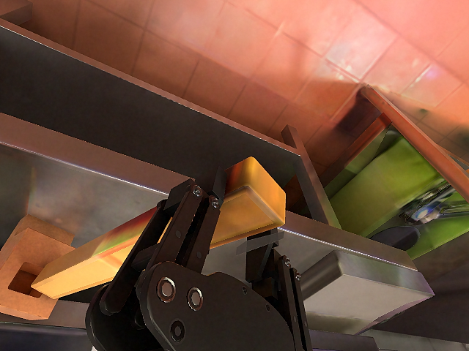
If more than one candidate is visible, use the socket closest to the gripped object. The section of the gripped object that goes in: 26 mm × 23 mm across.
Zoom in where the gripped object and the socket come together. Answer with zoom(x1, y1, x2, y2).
zoom(0, 200, 130, 330)
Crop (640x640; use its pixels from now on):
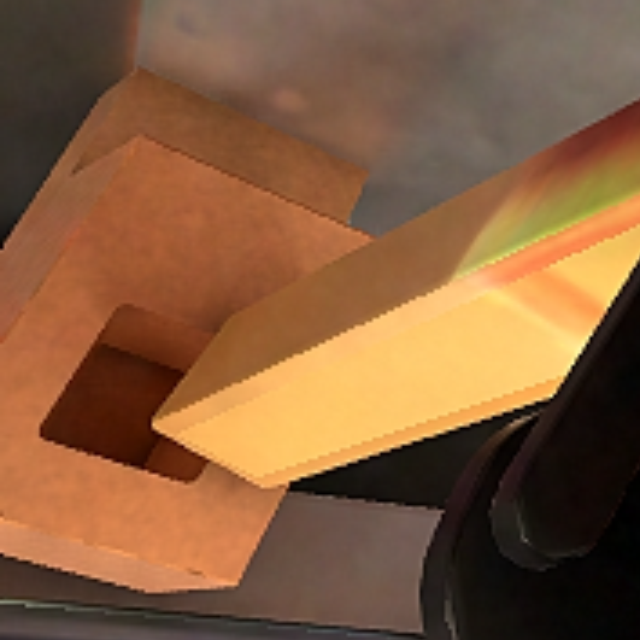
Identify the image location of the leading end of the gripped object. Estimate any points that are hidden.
[249, 401]
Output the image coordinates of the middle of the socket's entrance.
[157, 393]
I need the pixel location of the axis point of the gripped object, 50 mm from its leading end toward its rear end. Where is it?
[383, 344]
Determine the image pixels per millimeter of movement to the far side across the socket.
6.7
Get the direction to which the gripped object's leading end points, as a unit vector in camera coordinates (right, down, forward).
[-0.79, 0.38, 0.49]
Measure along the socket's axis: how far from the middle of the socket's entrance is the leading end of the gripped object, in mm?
3.7 mm
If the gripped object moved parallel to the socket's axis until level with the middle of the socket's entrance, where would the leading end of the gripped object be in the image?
[241, 403]
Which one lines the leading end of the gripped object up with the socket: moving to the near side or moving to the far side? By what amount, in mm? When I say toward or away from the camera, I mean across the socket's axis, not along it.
near side, 12.7 mm
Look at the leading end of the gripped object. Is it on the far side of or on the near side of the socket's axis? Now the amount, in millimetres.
far side, 12.7 mm
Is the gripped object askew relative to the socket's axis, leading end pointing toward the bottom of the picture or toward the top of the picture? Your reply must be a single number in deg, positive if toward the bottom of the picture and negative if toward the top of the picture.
4
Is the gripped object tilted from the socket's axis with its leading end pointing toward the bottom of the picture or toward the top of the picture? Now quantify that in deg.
down, 4°
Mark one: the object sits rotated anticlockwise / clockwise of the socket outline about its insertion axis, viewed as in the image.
clockwise
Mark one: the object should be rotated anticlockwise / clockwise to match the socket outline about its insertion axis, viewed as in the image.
anticlockwise
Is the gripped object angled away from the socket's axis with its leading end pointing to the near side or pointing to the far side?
near side
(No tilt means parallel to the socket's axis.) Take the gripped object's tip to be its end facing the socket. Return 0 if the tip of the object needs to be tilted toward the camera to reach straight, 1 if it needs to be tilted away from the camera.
1
